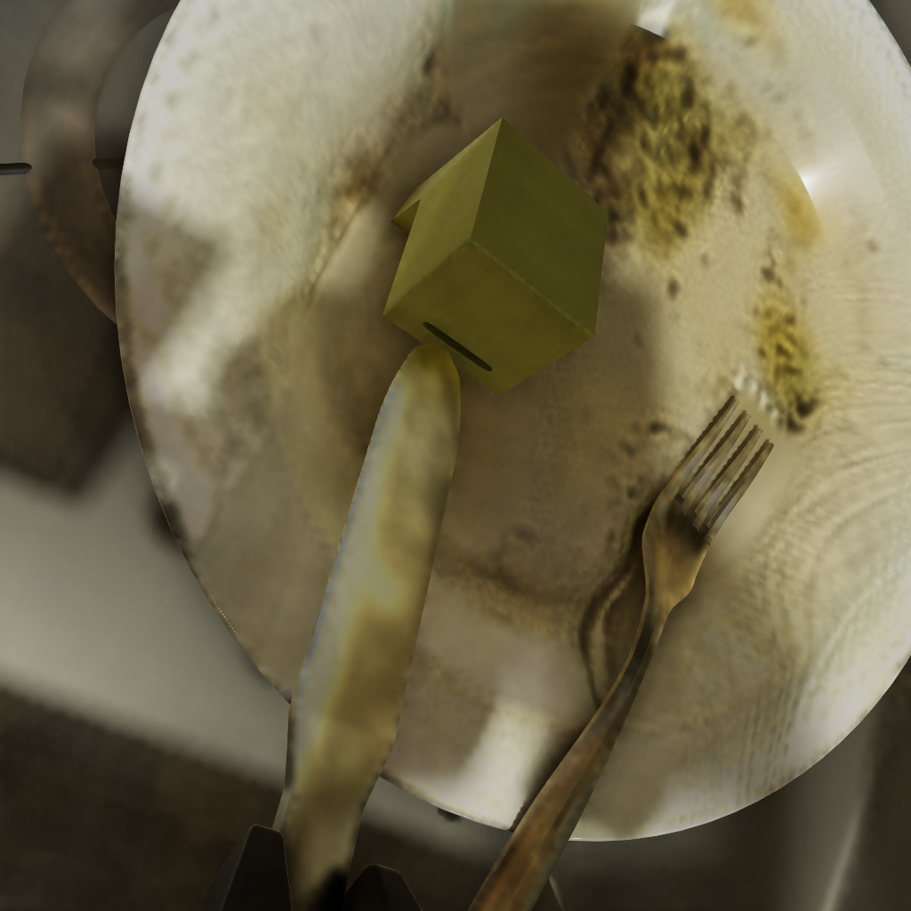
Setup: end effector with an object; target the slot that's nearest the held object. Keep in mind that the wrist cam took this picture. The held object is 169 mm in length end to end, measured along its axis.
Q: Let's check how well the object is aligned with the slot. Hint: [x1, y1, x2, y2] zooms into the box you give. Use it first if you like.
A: [200, 230, 620, 650]
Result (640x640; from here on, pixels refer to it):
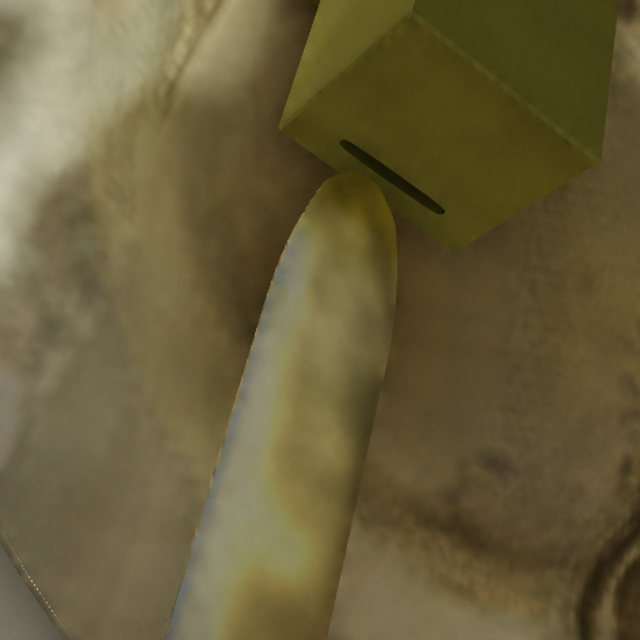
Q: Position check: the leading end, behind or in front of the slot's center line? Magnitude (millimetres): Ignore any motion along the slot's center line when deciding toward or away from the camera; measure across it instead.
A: 6.1 mm in front
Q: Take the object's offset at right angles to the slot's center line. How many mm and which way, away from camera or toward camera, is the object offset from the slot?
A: 6.1 mm toward the camera.
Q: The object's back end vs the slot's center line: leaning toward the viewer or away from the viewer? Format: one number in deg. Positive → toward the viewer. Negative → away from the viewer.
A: 1.3
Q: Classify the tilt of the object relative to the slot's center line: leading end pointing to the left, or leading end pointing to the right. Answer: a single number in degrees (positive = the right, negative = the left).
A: 0.4
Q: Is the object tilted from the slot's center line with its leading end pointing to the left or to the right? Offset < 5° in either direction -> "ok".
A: ok
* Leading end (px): [367, 179]
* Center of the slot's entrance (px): [393, 178]
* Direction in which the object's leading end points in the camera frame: [0.18, -0.78, 0.59]
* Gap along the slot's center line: 7.0 mm
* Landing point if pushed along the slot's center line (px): [377, 141]
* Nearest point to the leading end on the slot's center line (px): [384, 215]
